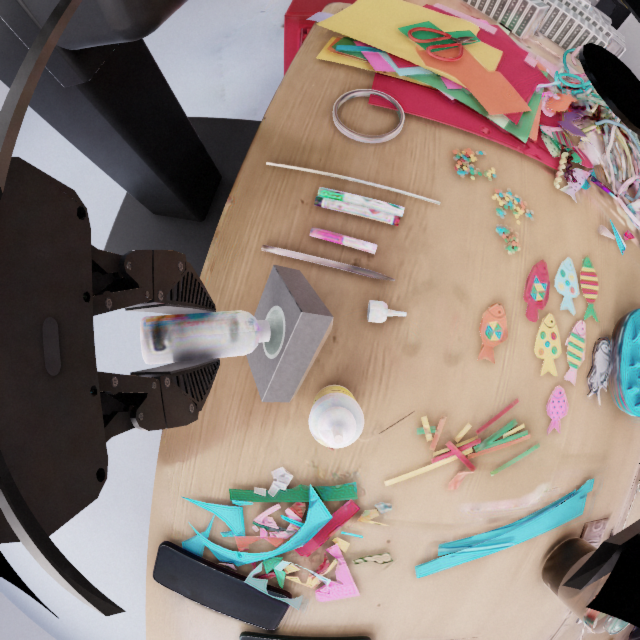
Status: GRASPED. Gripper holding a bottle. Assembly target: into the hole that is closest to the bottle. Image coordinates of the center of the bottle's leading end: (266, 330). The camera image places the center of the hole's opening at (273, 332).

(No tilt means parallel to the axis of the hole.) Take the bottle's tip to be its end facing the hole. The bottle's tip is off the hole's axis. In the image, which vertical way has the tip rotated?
Up
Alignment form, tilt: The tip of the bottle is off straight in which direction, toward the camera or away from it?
The tip is off straight by 5° toward the camera.
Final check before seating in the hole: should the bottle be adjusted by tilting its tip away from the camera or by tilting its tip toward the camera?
It should be adjusted by tilting its tip 5° away from the camera.
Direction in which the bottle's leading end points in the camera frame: [0.88, -0.07, 0.47]
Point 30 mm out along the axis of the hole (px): (233, 327)
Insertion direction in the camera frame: [0.83, 0.12, 0.54]
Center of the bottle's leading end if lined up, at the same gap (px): (265, 331)
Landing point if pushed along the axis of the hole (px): (274, 331)
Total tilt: 12°
